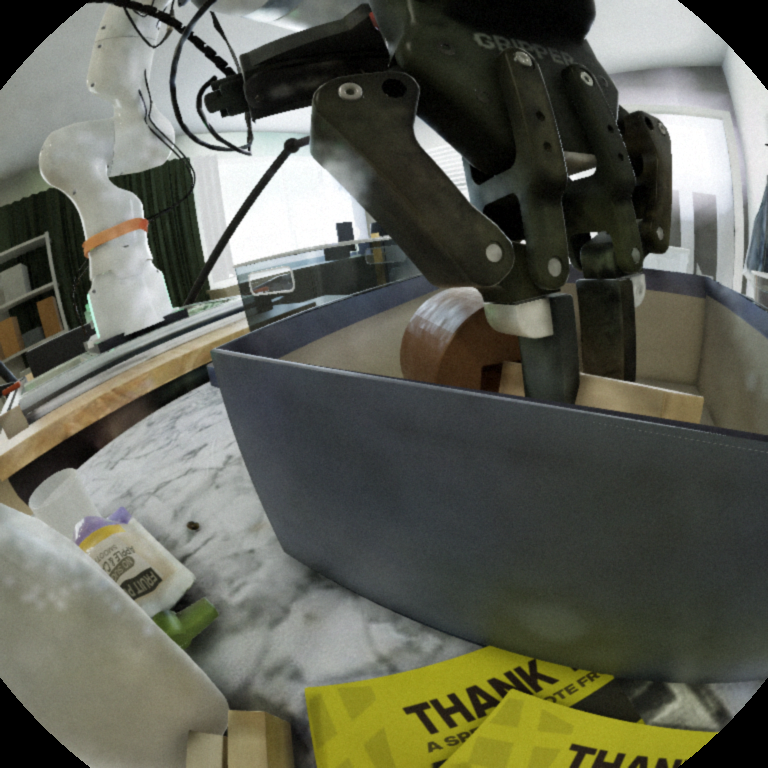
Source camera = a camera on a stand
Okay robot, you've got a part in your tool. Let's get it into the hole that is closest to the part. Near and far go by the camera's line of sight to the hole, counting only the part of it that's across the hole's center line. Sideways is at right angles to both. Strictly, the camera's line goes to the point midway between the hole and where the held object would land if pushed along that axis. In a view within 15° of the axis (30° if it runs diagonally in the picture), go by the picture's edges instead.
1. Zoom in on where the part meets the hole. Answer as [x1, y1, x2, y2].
[410, 290, 710, 590]
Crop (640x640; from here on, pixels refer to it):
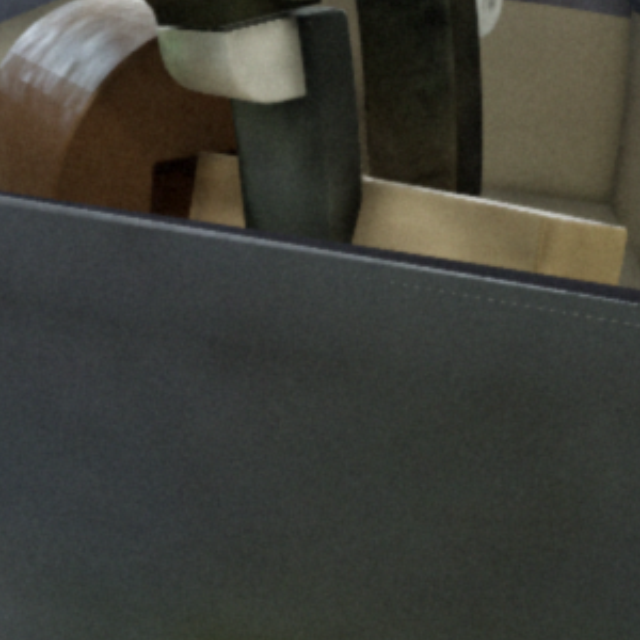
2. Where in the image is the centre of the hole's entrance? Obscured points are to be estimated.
(206, 191)
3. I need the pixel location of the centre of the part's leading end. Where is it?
(244, 194)
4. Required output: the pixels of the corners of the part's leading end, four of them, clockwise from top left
(197, 150), (296, 164), (286, 234), (186, 226)
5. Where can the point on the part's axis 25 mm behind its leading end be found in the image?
(324, 214)
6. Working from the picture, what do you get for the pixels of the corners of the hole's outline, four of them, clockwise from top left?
(152, 162), (261, 145), (253, 216), (148, 239)
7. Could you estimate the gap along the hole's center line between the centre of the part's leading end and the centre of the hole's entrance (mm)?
5.8
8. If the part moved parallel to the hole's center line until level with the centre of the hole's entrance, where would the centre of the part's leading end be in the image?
(227, 184)
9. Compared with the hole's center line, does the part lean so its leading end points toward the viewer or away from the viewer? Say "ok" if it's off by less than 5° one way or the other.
away
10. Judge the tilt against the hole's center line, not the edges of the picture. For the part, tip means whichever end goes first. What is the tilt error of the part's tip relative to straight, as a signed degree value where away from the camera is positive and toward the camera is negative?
+10°
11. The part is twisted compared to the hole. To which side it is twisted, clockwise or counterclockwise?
Clockwise
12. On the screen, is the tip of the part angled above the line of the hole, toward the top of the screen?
No
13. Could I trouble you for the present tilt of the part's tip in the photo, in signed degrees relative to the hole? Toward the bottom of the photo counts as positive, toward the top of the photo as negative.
+10°
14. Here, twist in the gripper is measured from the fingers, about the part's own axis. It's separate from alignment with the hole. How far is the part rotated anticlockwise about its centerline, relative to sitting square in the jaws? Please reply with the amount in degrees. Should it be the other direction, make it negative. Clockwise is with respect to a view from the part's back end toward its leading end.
-22
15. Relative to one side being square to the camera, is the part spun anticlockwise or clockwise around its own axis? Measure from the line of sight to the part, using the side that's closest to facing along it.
anticlockwise
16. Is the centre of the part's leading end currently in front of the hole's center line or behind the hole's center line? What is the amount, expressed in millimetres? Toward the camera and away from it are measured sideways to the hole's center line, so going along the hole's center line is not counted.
4.1 mm behind
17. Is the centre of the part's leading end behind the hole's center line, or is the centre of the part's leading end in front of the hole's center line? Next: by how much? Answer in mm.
4.1 mm behind
